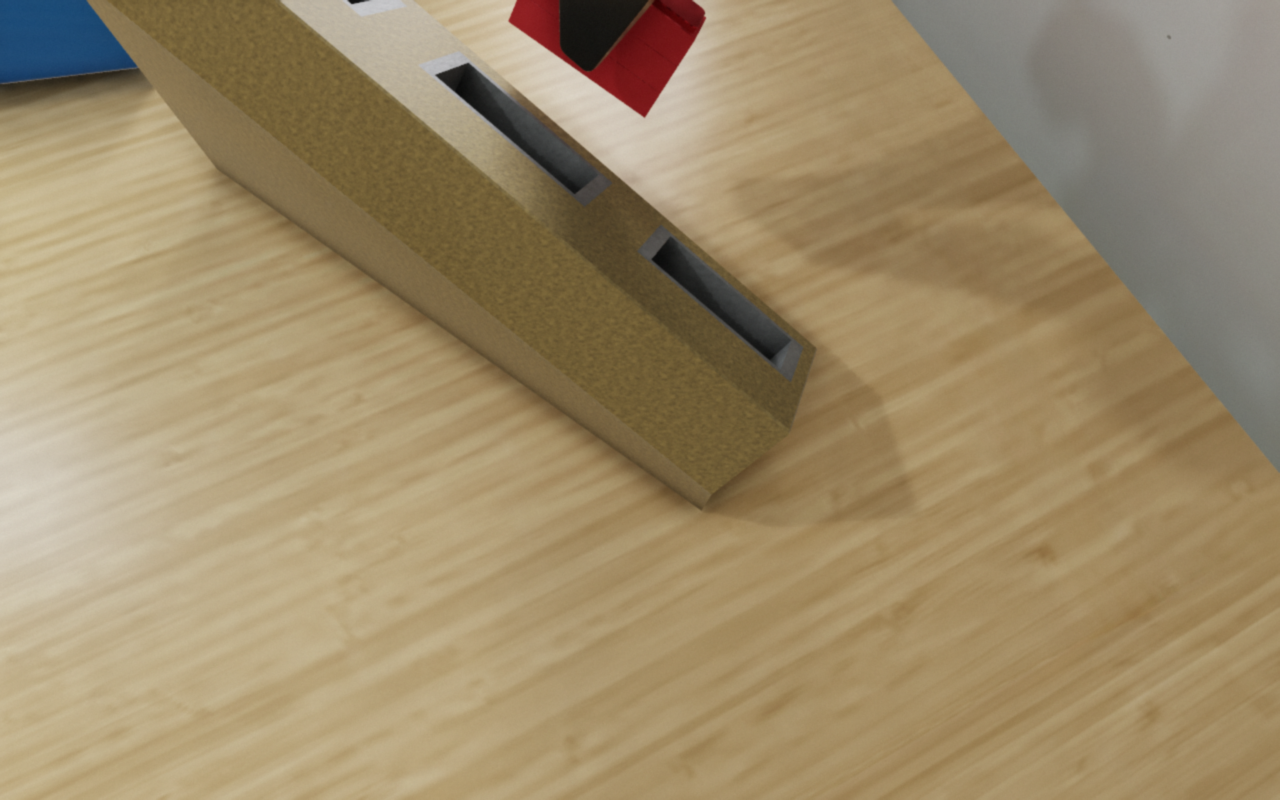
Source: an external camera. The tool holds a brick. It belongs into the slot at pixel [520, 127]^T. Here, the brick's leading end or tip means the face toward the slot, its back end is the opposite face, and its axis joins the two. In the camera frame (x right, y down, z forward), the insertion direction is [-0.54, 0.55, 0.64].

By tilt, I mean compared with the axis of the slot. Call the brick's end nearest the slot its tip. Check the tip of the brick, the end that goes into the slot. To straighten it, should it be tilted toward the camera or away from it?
Toward the camera

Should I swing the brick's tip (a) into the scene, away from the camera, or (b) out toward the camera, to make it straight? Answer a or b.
b

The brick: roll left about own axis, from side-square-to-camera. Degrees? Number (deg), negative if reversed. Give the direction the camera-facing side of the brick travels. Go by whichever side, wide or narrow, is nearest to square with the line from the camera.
3.9

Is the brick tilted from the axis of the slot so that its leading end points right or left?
Right

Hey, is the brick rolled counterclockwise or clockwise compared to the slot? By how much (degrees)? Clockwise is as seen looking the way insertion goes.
Counterclockwise, 11.1 degrees

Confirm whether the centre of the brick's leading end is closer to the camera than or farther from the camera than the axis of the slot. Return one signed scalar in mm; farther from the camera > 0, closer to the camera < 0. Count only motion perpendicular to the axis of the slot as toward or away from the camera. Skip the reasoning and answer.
28

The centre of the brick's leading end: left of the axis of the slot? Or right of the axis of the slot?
Right

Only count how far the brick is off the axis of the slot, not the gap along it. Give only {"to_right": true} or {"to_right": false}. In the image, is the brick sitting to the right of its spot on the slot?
{"to_right": true}
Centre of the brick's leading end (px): (585, 60)
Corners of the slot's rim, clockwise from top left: (434, 74), (468, 62), (599, 174), (574, 194)
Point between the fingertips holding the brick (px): (596, 41)
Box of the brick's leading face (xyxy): [507, 1, 657, 118]
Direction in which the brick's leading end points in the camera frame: [-0.49, 0.48, 0.73]
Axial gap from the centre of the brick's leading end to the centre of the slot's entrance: 16 mm
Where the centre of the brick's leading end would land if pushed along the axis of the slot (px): (561, 102)
